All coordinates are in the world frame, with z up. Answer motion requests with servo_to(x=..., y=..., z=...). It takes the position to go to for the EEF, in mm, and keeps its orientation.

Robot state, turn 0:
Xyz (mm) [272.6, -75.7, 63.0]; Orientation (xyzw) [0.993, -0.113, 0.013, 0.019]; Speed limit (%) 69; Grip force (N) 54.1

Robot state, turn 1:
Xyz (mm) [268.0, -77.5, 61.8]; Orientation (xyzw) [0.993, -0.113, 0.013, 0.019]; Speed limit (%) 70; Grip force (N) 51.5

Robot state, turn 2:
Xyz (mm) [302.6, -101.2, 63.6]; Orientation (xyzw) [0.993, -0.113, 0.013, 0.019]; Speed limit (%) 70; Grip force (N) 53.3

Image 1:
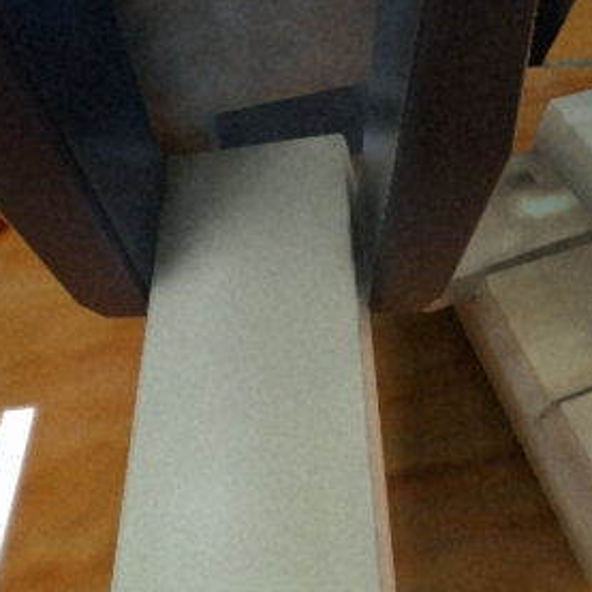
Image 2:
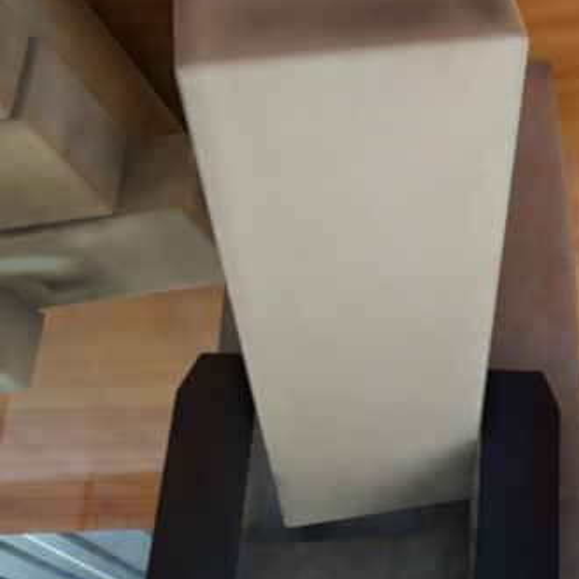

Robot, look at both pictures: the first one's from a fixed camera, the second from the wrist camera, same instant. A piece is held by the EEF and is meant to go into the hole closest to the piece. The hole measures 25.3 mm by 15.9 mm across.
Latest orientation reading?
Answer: [0.993, -0.113, 0.013, 0.019]

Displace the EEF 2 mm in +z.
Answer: servo_to(x=302.6, y=-101.2, z=65.6)
